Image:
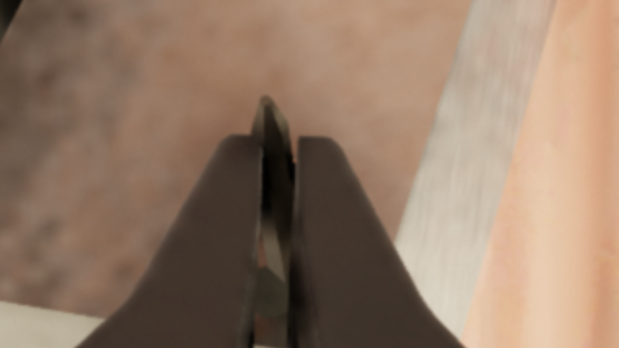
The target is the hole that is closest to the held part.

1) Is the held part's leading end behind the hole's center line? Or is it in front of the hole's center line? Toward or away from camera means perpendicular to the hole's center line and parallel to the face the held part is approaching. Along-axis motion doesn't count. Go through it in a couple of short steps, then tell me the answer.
Leading end at (292, 261), hole at (275, 289)
Gap along the axis ≈ 1.5 mm
Pushed straight in, it lands at (294, 272)
Its miss has a component of 14.6 px away from the viewer
Scale that way ≈ 8.77 px/mm
Offset = 14.6 / 8.77 = 1.7 mm
Answer: behind
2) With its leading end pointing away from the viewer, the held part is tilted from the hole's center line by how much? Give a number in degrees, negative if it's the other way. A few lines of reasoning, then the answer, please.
If it were straight, the held part would be seen about 39° from end-on
It's seen about 27° from end-on
Its back end leans 39 - 27 = 12° toward the viewer, so its leading end points away from the viewer
Answer: 12
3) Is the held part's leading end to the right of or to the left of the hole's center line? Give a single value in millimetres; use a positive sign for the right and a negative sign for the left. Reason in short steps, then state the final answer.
Leading end at (292, 261), hole at (275, 289)
Gap along the axis ≈ 1.5 mm
Pushed straight in, it lands at (294, 272)
Its miss has a component of 21.6 px to the right
Scale that way ≈ 11.26 px/mm
Offset = 21.6 / 11.26 = 1.9 mm
Answer: 1.9
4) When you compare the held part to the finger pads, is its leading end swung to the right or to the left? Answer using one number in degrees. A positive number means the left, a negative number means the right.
-7
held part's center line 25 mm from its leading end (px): (268, 119)
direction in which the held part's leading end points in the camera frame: [0.09, 0.46, 0.88]
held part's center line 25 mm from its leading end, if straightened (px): (262, 63)
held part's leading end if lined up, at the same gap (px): (273, 279)
